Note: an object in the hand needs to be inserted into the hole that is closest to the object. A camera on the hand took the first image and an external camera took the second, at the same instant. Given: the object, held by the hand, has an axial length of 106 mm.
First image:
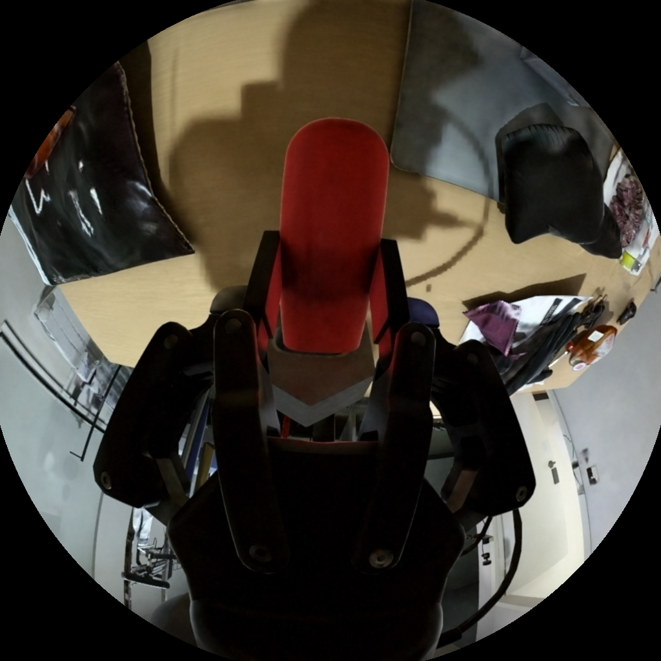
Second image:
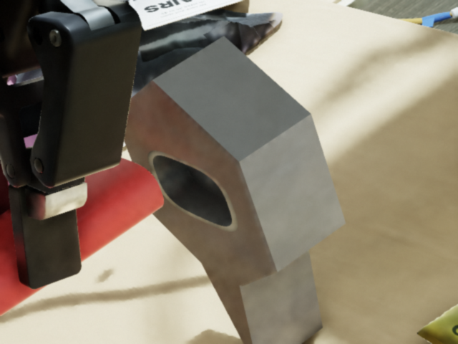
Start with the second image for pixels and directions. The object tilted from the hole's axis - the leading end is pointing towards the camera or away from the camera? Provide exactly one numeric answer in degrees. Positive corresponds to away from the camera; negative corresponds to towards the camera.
4
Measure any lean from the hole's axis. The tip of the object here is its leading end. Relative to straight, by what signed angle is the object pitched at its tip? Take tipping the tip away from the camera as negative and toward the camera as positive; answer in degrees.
-4°
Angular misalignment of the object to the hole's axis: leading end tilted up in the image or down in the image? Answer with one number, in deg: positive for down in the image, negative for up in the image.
-2
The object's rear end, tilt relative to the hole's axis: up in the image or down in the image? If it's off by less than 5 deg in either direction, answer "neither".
neither
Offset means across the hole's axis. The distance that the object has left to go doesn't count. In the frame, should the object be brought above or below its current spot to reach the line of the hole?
Below
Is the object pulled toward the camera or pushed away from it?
pulled
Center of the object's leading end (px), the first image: (321, 339)
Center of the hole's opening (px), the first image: (311, 339)
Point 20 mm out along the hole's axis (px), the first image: (314, 318)
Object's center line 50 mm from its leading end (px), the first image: (327, 259)
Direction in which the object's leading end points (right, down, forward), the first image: [-0.08, 0.68, 0.73]
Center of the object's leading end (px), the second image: (127, 178)
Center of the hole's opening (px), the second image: (191, 190)
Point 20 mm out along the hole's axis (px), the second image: (150, 217)
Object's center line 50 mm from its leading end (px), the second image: (22, 251)
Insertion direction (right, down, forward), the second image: [0.76, -0.50, 0.42]
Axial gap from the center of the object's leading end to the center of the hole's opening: 2.07 cm
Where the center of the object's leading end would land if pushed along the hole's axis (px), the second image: (171, 150)
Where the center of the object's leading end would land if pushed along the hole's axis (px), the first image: (317, 360)
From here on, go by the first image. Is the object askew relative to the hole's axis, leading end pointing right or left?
Right
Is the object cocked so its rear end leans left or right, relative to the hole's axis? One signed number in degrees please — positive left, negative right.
4
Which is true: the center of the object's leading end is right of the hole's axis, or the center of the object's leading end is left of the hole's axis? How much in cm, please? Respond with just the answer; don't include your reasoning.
Right, 0.61 cm
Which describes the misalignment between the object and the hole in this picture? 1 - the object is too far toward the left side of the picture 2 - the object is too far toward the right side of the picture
2
